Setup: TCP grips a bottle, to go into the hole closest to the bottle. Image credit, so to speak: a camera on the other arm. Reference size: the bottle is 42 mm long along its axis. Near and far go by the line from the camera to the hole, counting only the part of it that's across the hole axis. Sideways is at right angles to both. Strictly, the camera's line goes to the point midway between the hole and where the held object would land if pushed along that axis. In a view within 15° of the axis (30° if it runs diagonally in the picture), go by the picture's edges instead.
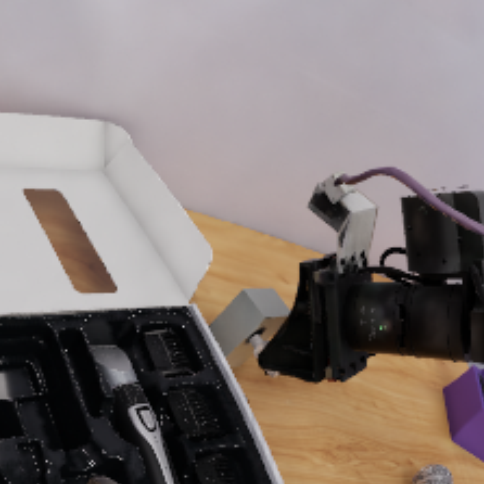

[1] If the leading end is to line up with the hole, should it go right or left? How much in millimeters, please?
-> right, 2.7 mm
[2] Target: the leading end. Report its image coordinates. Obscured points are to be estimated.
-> (253, 337)
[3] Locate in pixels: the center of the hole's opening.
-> (255, 335)
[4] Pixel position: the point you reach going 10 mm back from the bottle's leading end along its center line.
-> (259, 345)
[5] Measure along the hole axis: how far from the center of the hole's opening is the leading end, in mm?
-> 0.7 mm
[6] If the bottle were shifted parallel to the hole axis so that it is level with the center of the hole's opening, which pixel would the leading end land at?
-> (253, 337)
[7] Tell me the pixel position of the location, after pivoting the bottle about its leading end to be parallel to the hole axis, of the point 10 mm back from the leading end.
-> (259, 346)
